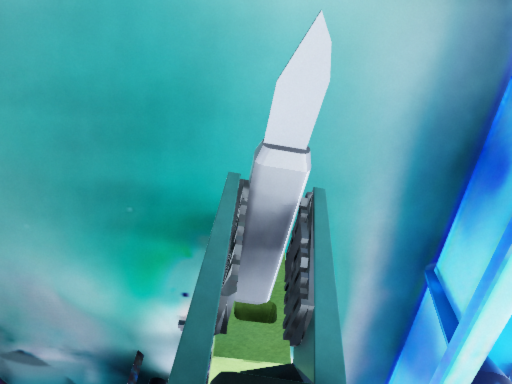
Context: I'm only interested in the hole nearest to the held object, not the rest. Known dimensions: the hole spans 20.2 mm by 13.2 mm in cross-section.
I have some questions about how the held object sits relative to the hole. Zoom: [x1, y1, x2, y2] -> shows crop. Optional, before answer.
[110, 84, 410, 384]
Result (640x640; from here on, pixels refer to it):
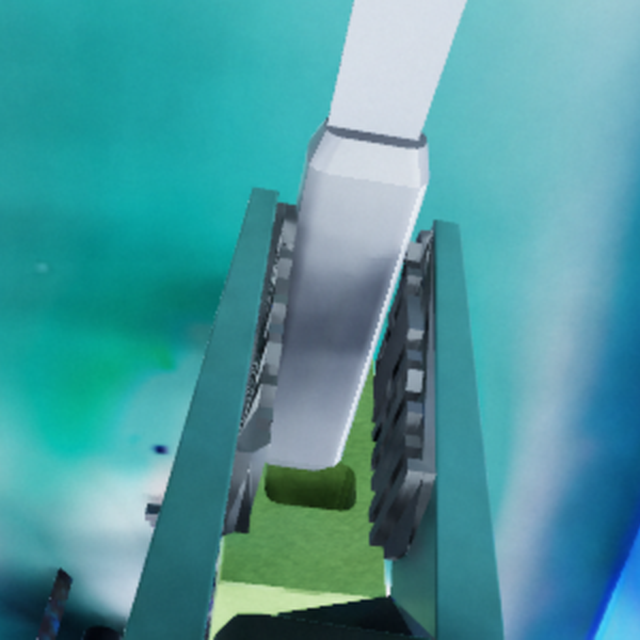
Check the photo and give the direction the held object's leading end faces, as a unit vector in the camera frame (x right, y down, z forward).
[-0.17, 0.75, 0.63]
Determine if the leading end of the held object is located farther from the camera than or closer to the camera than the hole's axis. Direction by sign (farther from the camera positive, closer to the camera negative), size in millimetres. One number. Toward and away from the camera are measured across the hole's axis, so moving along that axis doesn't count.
-11.3
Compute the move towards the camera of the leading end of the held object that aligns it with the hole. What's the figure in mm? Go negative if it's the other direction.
-11.3
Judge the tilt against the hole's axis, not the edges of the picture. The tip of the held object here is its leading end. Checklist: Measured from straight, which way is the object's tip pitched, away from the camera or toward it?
The tip is pitched 5.2° away from the camera.
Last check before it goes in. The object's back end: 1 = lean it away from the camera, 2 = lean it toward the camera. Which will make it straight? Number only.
1
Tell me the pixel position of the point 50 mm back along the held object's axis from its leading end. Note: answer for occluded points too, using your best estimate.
(341, 265)
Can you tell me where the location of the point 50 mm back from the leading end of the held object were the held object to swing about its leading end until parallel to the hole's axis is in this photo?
(335, 245)
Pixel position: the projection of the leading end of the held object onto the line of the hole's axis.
(326, 415)
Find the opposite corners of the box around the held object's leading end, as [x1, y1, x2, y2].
[253, 428, 331, 473]
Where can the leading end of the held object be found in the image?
(293, 450)
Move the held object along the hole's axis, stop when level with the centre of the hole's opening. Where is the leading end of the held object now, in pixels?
(278, 519)
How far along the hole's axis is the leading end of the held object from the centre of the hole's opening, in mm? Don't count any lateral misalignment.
21.5 mm
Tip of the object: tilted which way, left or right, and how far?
2.0° to the left
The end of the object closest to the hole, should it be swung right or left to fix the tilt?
It should be swung right.
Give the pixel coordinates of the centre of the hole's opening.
(310, 483)
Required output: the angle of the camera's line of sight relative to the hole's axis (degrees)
40.3 degrees
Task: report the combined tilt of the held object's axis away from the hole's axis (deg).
5.6 degrees
